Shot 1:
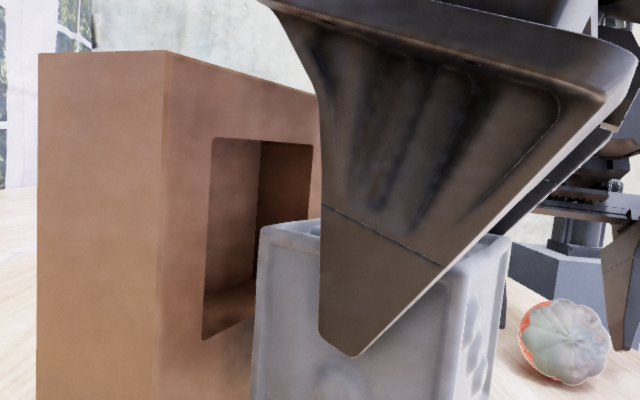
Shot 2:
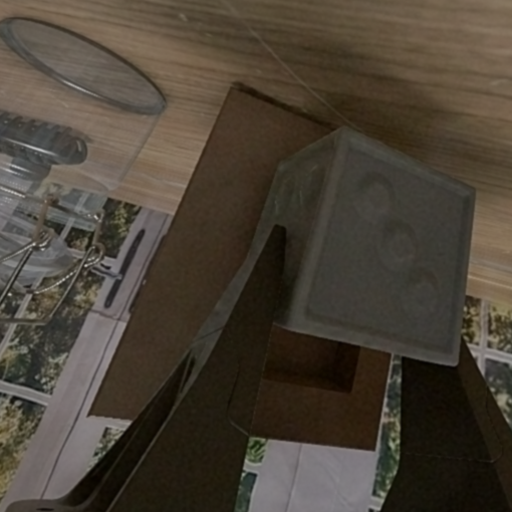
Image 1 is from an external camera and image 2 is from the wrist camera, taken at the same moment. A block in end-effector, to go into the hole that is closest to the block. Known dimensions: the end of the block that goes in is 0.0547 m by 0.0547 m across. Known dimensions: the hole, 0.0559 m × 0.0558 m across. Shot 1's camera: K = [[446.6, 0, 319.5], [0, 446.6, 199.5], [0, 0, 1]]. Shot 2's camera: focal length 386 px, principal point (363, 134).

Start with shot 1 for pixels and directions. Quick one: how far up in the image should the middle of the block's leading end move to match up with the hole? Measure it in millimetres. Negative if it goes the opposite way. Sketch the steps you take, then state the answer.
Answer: Leading end at (306, 298), hole at (265, 228)
Gap along the axis ≈ 13.6 mm
Pushed straight in, it lands at (271, 289)
Its miss has a component of 58.0 px down in the image
Scale that way ≈ 3.07 px/mm
Offset = 58.0 / 3.07 = 18.9 mm
=> 18.9
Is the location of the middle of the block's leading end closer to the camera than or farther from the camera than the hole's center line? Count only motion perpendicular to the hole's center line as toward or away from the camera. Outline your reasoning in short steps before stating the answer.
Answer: Shot 1: leading end at (306, 298), hole at (265, 228)
Shot 2: leading end at (319, 247), hole at (307, 305)
Let g be the gap along the axis, d the offset away from shot 1's camera, and s the offset downward in shot 1
s ≈ 18.9 mm
In shot 1 it looks 17.4 mm out along the axis: 0.84 g + 0.54 d - 0.04 s = 17.4
In shot 2 it looks -2.0 mm out along the axis: 0.34 g - 0.91 d + 0.26 s = -2.0
Solving: g = 13.5 mm, d = 12.6 mm
=> farther
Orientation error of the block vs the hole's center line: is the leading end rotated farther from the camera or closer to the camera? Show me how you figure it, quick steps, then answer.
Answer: If it were straight, the block would be seen about 64° from end-on
It's seen about 60° from end-on
Its tail end leans 64 - 60 = 4° closer to the camera, so its leading end points farther from the camera
=> farther
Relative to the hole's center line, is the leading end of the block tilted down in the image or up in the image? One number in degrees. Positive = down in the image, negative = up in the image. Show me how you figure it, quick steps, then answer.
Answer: Leading end at (306, 298)
50 mm back along its center line: (461, 345)
If it were straight, that would be at (465, 340)
The difference has a component of 5.1 px down in the image
At about 3.79 px/mm, that's 5.1 / 3.79 = 1.3 mm
Its tail end leans asin(1.3 / 50) = 1° that way, so its leading end points up in the image
=> -1
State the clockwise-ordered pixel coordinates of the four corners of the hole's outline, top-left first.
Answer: (212, 136), (313, 144), (301, 290), (201, 342)
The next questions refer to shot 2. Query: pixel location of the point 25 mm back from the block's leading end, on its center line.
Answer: (350, 246)
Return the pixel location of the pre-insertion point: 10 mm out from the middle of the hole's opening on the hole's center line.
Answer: (316, 308)
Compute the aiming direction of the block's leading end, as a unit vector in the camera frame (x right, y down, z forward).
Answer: [-0.52, 0.25, 0.82]
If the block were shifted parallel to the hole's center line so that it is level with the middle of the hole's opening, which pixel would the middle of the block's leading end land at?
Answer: (308, 248)
